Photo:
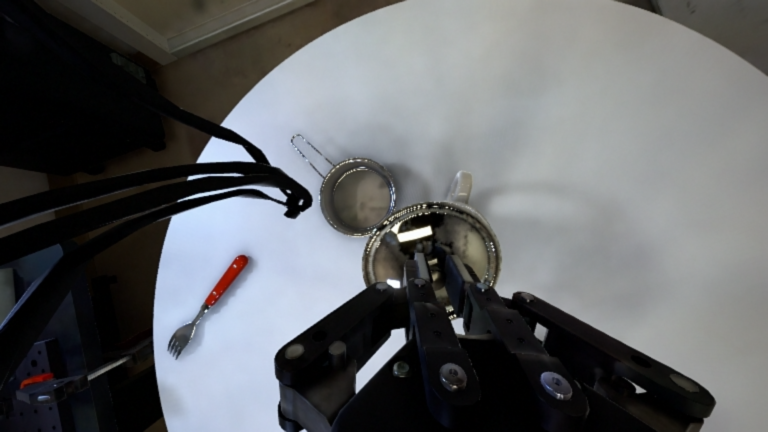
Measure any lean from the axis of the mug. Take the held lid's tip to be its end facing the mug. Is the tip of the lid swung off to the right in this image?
No.

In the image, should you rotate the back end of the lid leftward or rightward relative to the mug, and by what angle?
Leftward, 6°

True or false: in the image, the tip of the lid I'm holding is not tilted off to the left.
False

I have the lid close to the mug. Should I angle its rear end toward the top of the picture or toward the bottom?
Top

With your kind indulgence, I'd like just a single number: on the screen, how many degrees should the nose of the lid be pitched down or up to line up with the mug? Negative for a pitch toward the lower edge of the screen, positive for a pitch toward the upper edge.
-20°

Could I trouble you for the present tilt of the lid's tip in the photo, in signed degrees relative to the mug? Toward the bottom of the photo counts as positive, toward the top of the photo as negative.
-20°

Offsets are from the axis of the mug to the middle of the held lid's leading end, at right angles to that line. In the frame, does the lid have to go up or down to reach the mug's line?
It has to go up in the frame.

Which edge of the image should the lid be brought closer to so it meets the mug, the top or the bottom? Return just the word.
top

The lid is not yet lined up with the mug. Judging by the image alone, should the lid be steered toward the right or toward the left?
Toward the right
